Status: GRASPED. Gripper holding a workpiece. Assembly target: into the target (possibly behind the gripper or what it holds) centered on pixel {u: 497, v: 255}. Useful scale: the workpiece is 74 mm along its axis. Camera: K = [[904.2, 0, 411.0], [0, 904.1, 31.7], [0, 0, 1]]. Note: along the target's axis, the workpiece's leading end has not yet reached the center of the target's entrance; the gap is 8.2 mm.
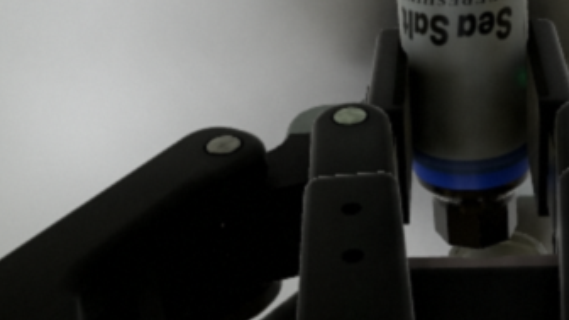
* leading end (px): [475, 226]
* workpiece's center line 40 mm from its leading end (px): [464, 39]
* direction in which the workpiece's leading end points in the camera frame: [0.08, 0.94, 0.33]
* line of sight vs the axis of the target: 57 degrees
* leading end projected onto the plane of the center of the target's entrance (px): [477, 261]
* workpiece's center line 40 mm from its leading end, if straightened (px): [465, 39]
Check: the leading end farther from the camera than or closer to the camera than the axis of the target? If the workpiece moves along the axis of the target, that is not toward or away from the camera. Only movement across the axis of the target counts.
closer
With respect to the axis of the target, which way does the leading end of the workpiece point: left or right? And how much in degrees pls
0 degrees
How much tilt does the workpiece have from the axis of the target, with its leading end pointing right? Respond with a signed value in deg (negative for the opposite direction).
0
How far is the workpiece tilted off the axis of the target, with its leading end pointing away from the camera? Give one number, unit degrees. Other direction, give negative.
0
